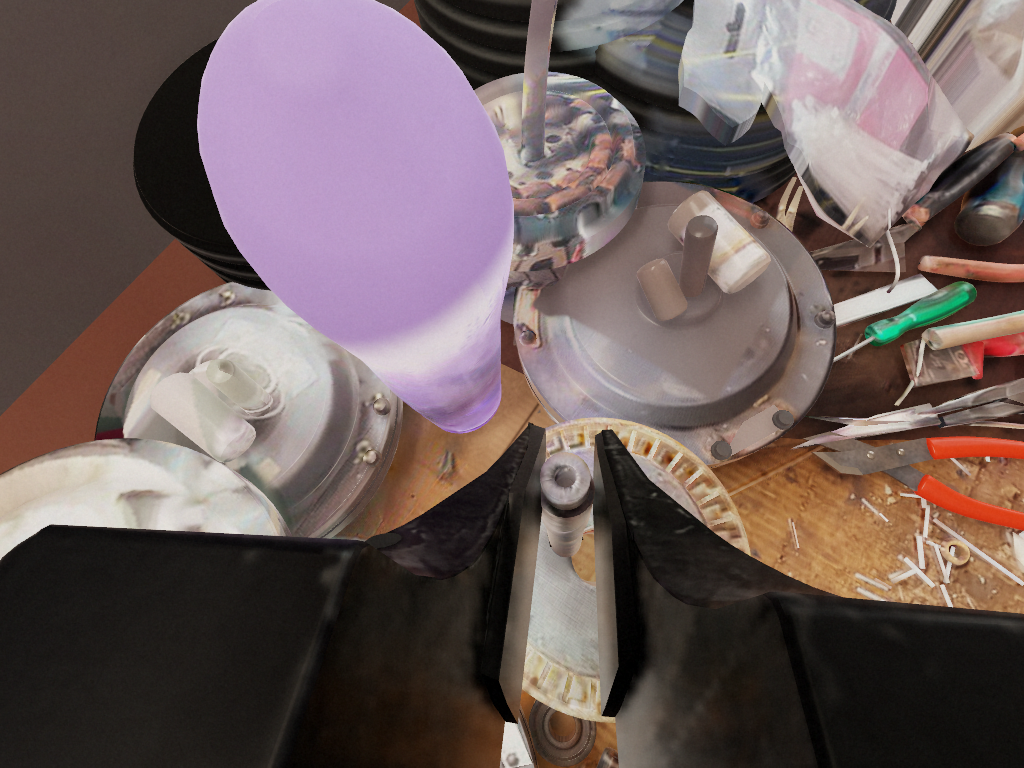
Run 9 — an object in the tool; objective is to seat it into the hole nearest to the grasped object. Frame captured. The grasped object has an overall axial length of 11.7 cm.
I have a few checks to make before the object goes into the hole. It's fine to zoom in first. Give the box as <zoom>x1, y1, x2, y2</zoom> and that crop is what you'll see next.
<zoom>410, 430, 650, 670</zoom>
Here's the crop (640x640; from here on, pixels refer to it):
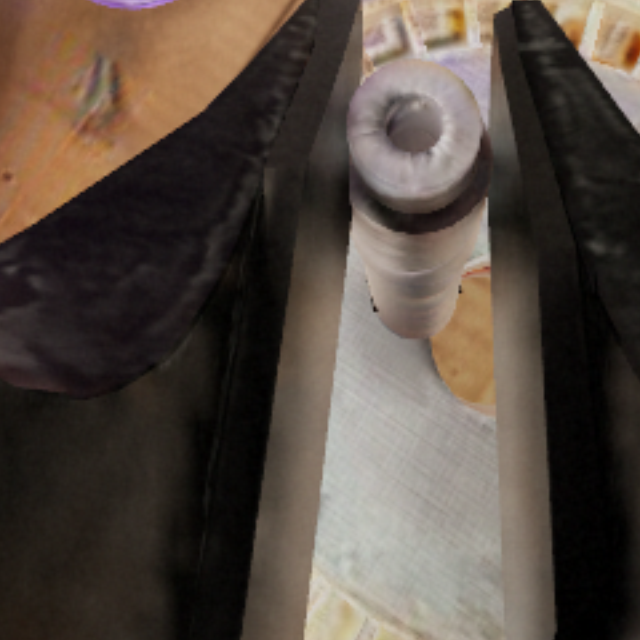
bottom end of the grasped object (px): (413, 296)
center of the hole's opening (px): (513, 335)
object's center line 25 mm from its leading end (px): (413, 274)
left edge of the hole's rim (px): (429, 335)
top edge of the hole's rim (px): (508, 249)
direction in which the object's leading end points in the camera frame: [0.10, 0.41, 0.91]
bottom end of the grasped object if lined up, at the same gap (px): (513, 335)
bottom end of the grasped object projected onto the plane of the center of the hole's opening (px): (413, 296)
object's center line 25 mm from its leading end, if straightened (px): (414, 289)

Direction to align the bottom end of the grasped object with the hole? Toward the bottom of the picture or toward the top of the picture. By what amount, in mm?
6.2 mm down

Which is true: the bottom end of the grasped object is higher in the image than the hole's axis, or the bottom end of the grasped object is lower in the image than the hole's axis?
higher

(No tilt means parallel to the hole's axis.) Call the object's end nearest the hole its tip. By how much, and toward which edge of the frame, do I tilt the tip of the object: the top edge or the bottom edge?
5° toward the top edge
